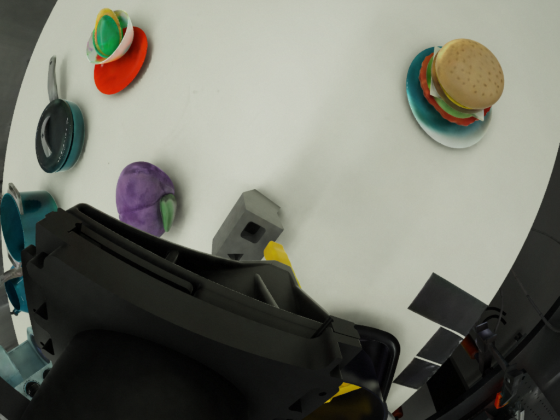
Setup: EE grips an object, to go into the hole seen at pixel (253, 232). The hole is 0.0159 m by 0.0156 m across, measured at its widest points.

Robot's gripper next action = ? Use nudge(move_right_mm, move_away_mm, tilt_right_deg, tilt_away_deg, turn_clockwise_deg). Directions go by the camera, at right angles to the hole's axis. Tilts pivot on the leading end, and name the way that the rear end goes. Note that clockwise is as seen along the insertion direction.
nudge(-11.6, -8.4, -1, 0, 5)
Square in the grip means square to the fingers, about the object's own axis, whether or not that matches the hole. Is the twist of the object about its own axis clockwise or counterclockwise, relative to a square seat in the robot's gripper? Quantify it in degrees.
clockwise, 1.6°
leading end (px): (272, 247)
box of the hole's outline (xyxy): [239, 220, 267, 244]
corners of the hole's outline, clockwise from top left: (249, 220), (267, 229), (256, 244), (239, 236)
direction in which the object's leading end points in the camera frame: [-0.21, -0.41, 0.89]
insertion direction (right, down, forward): [-0.19, -0.41, 0.89]
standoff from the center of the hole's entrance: 13.5 mm
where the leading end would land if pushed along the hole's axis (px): (269, 238)
